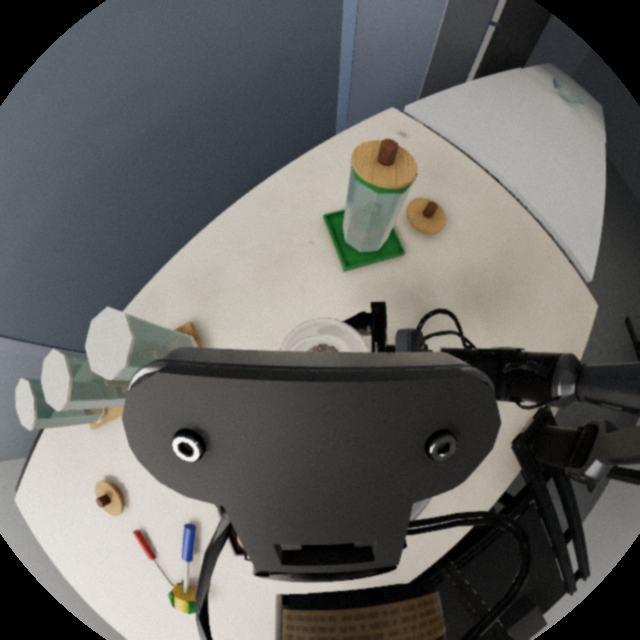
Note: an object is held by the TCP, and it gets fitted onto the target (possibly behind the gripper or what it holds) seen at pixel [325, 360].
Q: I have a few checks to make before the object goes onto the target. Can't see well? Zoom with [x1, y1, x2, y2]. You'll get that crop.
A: [230, 290, 370, 430]
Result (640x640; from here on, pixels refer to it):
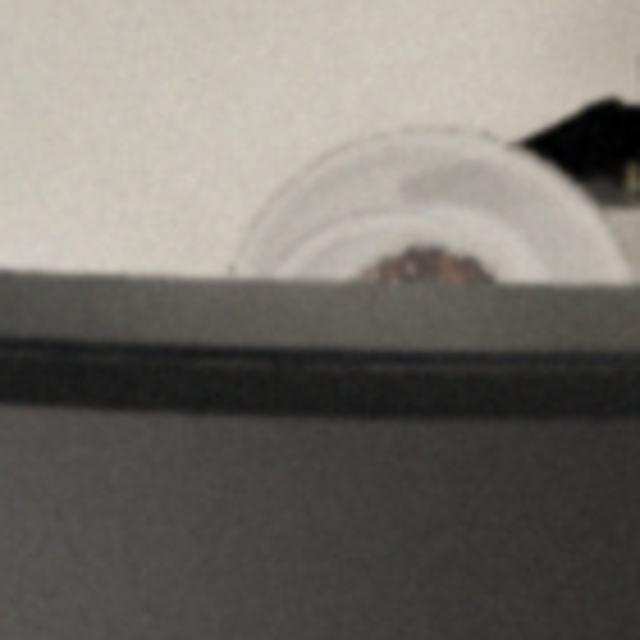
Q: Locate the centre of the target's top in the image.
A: (438, 323)
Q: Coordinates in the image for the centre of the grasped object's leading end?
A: (388, 350)
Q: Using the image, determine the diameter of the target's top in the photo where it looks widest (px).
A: 244 px
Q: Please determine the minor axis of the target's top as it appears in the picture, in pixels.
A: 238 px
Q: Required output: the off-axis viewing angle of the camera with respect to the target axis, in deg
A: 3.3 degrees
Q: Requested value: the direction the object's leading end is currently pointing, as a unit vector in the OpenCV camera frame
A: [-0.06, 0.06, 1.00]
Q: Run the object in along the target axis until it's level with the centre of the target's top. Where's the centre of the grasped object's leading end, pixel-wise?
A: (389, 351)
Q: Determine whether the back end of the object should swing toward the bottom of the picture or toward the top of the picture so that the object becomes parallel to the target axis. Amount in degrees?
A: Hard to tell from this view: somewhere between 45.0 degrees up and 21.0 degrees down. I'd look again from closer, or from another side.
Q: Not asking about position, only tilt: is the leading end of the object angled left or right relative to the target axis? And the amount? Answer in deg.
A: Hard to tell from this view: probably between 50.0 degrees left and 16.0 degrees right. I'd look again from closer, or from another side.
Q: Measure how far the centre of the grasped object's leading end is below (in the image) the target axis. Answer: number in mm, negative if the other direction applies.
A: 4.6
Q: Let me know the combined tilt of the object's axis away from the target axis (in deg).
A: 9.4 degrees
